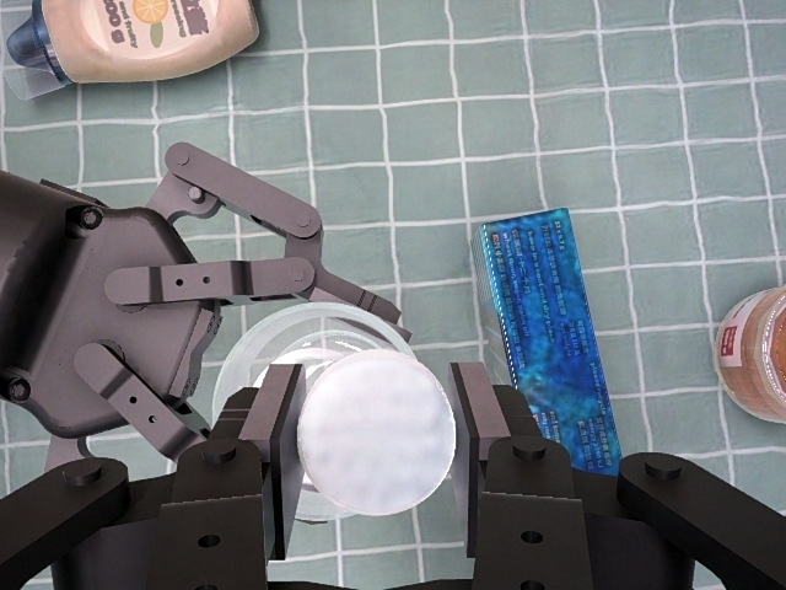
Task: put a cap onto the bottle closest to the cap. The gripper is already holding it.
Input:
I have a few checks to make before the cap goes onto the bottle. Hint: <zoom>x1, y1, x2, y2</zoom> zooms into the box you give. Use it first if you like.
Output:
<zoom>130, 160, 560, 590</zoom>
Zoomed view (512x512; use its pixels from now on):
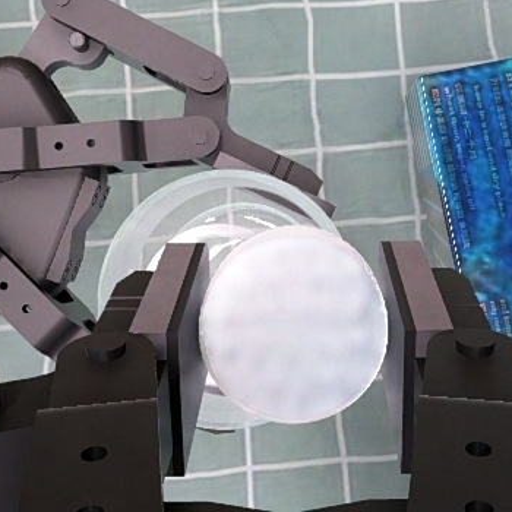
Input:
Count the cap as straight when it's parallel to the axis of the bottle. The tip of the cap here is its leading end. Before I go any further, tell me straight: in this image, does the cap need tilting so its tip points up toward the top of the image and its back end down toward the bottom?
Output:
No
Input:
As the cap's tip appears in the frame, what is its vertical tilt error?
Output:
Tip tilted up
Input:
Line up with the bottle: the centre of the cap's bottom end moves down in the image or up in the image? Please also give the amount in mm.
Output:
Up, 0.7 mm
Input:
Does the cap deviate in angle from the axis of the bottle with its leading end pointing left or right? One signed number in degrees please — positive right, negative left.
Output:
1
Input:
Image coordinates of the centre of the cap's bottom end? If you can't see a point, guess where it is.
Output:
[293, 313]
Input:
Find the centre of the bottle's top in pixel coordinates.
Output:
[213, 307]
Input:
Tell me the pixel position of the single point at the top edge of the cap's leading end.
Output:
[293, 224]
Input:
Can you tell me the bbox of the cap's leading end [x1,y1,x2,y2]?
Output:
[204, 224, 382, 400]
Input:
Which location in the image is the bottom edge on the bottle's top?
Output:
[212, 382]
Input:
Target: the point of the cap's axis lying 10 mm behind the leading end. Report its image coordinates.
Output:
[293, 326]
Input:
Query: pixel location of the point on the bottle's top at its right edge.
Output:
[287, 307]
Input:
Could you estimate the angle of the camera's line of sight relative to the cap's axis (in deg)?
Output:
13°
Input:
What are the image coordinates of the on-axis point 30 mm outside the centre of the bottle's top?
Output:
[198, 316]
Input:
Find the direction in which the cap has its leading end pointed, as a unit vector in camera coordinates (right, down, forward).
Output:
[-0.02, -0.06, 1.00]
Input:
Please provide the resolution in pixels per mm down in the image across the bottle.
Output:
5.7
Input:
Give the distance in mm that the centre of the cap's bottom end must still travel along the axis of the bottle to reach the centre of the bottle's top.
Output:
Can't tell exactly from nearly end-on: roughly 2 to 19 mm. A look from the side would help.
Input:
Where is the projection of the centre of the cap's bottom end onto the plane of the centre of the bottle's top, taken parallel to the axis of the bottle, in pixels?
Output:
[293, 311]
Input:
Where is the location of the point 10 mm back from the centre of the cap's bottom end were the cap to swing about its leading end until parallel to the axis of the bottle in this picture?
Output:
[294, 316]
